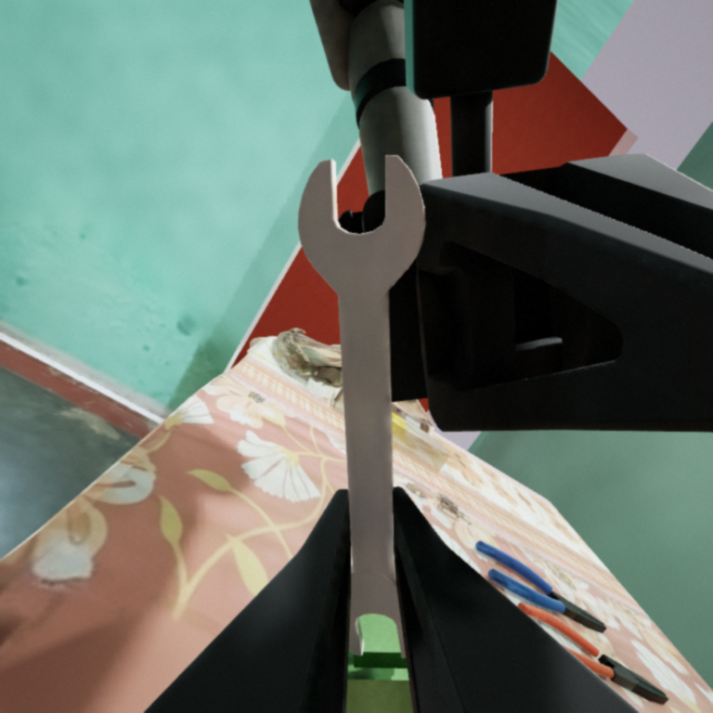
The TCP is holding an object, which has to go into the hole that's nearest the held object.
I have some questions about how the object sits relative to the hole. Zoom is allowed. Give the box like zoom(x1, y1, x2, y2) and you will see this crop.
zoom(180, 303, 590, 713)
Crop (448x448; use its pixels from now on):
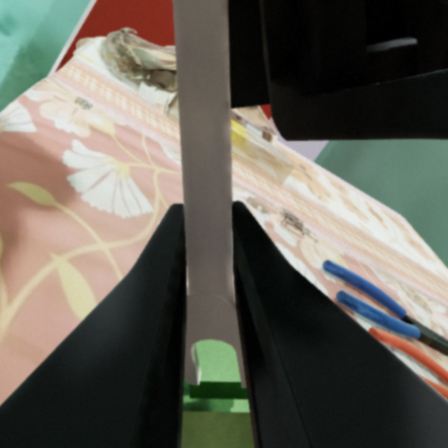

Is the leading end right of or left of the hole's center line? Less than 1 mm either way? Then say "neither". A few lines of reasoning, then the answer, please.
Leading end at (215,381), hole at (242,390)
Gap along the axis ≈ 2.2 mm
Pushed straight in, it lands at (215,388)
Its miss has a component of 27.4 px left
Scale that way ≈ 3.56 px/mm
Offset = 27.4 / 3.56 = 7.7 mm
So: Left

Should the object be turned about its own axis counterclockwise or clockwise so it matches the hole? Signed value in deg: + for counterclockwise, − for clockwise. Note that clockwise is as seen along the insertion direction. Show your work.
Across its leading end, its midline runs from (185,377) to (245,385)
Matched to the hole, that would run from (185,382) to (245,380)
So it's rolled about 10° clockwise
So: +10

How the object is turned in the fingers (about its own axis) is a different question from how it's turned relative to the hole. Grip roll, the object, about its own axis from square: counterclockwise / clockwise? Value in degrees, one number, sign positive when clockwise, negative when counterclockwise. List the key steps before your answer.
Across its leading end, its midline runs from (185,377) to (245,385)
Square in the fingers, that would run from (185,382) to (245,380)
So it's rolled about 11° clockwise
So: +11

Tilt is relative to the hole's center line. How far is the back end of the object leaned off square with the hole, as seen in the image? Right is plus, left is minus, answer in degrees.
-3°

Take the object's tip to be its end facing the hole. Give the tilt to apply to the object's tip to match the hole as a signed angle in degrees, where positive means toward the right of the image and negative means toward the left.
-3°

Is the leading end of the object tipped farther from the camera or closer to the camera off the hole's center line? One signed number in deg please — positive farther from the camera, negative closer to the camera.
+6

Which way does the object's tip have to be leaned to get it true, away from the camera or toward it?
Toward

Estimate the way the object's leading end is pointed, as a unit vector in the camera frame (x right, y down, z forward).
[0.05, 0.97, 0.24]

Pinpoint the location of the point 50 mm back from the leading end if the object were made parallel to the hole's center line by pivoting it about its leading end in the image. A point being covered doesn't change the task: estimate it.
(217,216)
